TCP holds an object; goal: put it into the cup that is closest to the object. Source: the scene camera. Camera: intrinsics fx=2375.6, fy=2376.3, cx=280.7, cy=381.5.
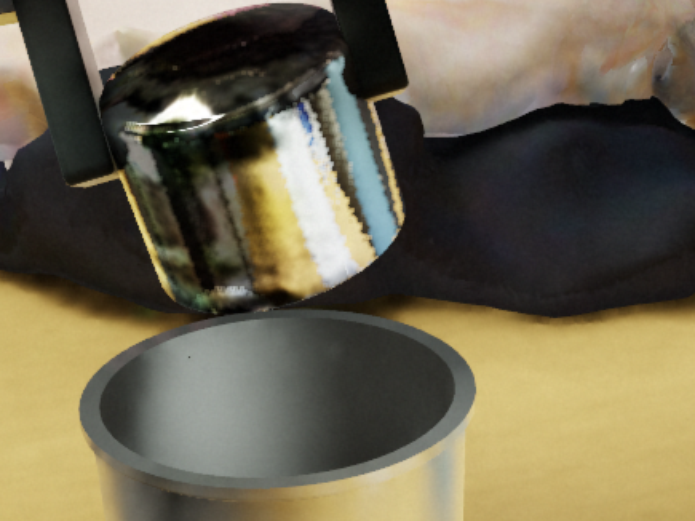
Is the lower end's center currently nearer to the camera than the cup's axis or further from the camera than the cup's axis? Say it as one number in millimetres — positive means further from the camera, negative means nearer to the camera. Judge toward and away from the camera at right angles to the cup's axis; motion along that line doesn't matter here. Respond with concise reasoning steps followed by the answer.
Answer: Lower end at (283, 243), cup at (277, 398)
Gap along the axis ≈ 19.3 mm
Pushed straight in, it lands at (290, 362)
Its miss has a component of 34.6 px further from the camera
Scale that way ≈ 2.98 px/mm
Offset = 34.6 / 2.98 = 11.6 mm
=> +11.6
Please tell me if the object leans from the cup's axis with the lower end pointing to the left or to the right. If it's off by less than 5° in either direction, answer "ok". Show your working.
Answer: Lower end at (283, 243)
30 mm back along its center line: (218, 63)
If it were straight, that would be at (270, 47)
The difference has a component of 52.8 px to the left
At about 7.13 px/mm, that's 52.8 / 7.13 = 7.4 mm
Its rear end leans asin(7.4 / 30) = 14° that way, so its lower end points to the right
=> right
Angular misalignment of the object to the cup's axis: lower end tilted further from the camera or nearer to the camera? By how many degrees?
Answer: 5° further
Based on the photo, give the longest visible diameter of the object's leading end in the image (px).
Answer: 256
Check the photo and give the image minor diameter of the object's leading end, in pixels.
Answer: 117
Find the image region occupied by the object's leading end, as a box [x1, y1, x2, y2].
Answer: [161, 176, 405, 316]
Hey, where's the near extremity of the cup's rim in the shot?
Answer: (282, 483)
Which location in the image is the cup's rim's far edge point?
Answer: (272, 323)
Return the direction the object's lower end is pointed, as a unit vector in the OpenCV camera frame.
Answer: [0.30, 0.81, 0.50]
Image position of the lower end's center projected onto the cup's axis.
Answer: (269, 276)
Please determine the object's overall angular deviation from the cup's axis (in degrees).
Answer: 15
